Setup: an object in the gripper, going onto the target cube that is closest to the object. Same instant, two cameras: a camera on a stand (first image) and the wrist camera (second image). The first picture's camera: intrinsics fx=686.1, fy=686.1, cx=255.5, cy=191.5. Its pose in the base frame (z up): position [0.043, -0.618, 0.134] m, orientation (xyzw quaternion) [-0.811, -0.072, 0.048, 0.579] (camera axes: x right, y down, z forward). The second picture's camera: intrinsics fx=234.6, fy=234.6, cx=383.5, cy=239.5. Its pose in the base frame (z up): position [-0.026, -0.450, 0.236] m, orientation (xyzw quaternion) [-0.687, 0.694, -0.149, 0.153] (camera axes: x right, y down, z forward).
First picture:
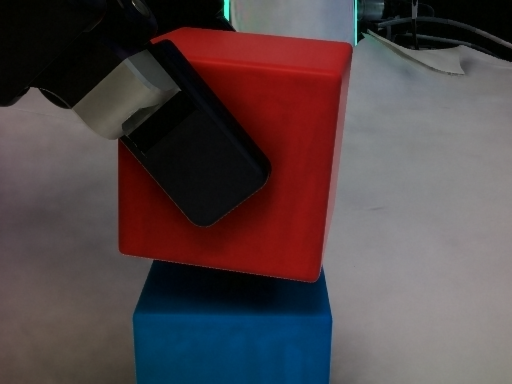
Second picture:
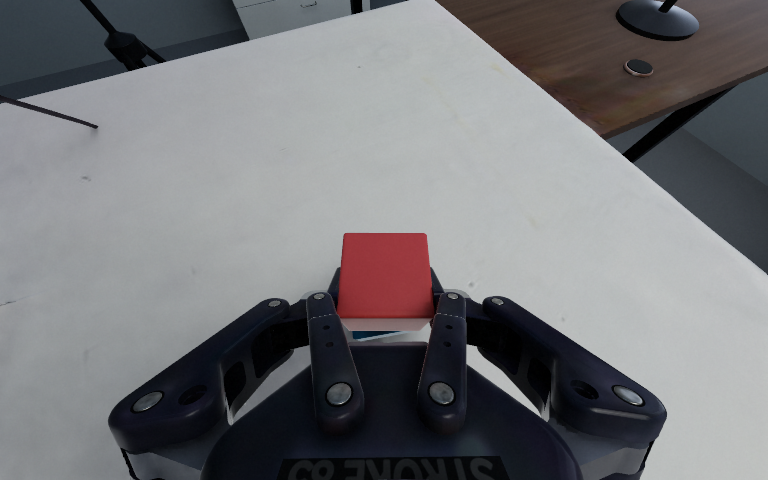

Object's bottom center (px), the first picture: (236, 230)
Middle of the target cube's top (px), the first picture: (236, 272)
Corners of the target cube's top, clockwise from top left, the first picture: (160, 236), (319, 238), (333, 317), (130, 314)
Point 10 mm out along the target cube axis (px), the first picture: (236, 239)
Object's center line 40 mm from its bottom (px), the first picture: (245, 84)
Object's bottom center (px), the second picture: (384, 295)
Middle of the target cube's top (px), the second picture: (380, 299)
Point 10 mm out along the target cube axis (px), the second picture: (380, 297)
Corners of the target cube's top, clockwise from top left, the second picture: (346, 274), (405, 264), (419, 328), (352, 339)
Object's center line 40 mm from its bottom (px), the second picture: (385, 276)
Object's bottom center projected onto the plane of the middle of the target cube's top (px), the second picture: (384, 298)
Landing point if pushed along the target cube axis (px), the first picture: (236, 277)

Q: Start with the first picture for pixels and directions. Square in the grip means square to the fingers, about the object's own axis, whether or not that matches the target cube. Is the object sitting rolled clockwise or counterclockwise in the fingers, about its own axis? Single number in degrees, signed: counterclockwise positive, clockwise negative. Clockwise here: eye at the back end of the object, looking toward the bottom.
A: 0

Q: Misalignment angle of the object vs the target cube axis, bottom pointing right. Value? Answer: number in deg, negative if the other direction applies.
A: -4

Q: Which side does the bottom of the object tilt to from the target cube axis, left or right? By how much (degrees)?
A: Left, 4°

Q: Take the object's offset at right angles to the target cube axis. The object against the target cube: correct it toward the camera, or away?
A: away

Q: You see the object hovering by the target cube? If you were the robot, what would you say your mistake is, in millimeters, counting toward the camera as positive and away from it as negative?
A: +3.1 mm

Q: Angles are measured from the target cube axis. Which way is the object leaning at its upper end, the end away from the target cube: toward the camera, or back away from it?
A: Toward the camera

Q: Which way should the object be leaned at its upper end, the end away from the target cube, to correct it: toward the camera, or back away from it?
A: Back away from it

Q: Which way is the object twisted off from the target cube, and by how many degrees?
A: Clockwise, 9°

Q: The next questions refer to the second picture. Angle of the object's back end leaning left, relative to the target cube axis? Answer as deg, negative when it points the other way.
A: -1
